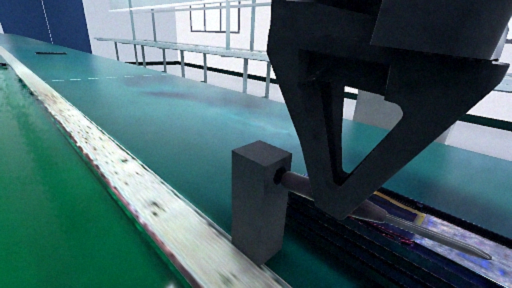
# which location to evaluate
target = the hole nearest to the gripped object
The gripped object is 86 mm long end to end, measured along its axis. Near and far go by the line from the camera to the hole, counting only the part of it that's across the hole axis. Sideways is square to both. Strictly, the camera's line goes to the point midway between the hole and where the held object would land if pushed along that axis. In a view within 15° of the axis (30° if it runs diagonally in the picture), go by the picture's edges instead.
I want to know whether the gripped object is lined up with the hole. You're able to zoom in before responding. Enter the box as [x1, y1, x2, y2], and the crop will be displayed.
[230, 140, 330, 240]
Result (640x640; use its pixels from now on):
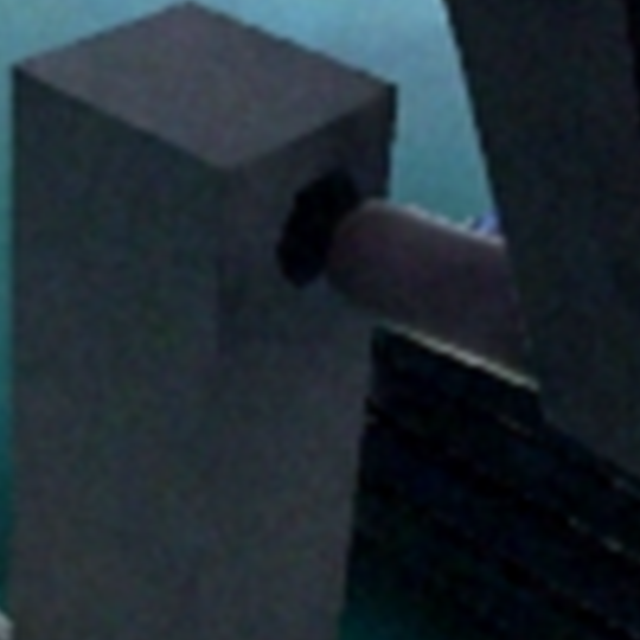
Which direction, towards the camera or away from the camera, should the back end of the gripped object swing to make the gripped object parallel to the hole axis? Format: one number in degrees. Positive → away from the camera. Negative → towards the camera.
+3
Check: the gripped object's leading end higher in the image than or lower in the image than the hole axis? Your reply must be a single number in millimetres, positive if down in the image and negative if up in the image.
+0.4
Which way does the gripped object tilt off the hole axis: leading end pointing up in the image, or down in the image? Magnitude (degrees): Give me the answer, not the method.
5 degrees down
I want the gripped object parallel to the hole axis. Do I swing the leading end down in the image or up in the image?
Up
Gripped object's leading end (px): (348, 247)
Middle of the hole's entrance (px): (318, 227)
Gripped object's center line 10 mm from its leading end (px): (443, 284)
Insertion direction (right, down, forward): [-0.71, -0.31, 0.63]
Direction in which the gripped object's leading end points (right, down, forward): [-0.72, -0.21, 0.66]
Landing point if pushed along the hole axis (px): (318, 232)
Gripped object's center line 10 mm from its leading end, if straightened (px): (442, 295)
